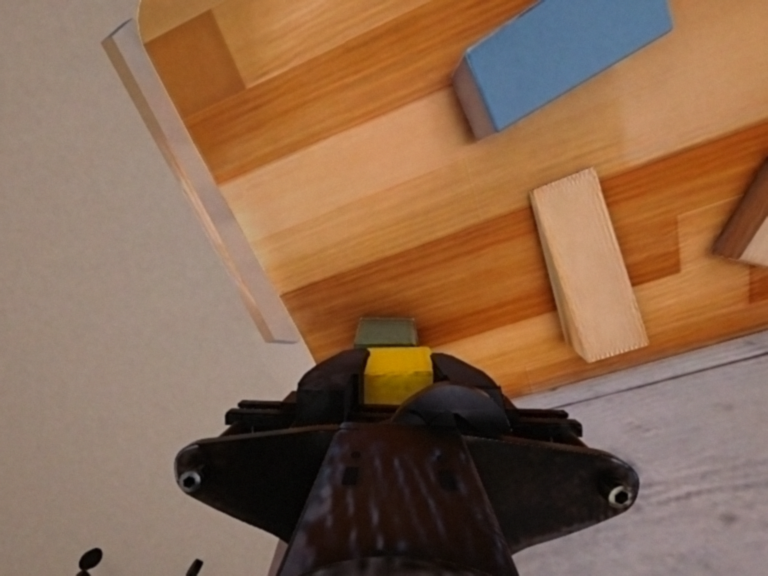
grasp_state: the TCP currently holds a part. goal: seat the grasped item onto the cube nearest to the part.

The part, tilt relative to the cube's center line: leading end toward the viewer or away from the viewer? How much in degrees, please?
Away, 11.1°

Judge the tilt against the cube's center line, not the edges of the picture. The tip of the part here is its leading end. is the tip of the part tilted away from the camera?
yes

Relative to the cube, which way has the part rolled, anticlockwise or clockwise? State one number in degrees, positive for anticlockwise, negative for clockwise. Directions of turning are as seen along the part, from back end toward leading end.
1.9

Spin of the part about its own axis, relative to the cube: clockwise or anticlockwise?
Anticlockwise

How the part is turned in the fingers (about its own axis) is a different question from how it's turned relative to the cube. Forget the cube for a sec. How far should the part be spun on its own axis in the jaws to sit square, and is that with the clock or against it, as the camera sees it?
2.5 degrees with the clock

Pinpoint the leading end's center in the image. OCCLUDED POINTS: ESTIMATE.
(398, 376)

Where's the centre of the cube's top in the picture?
(386, 371)

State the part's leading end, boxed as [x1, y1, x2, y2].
[366, 345, 430, 406]

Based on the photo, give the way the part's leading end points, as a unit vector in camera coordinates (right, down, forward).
[0.04, -0.14, 0.99]

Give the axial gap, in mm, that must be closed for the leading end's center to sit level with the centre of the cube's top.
5 mm

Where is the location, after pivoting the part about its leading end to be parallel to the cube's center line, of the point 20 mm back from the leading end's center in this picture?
(399, 407)

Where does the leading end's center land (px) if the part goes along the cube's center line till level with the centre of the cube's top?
(398, 370)
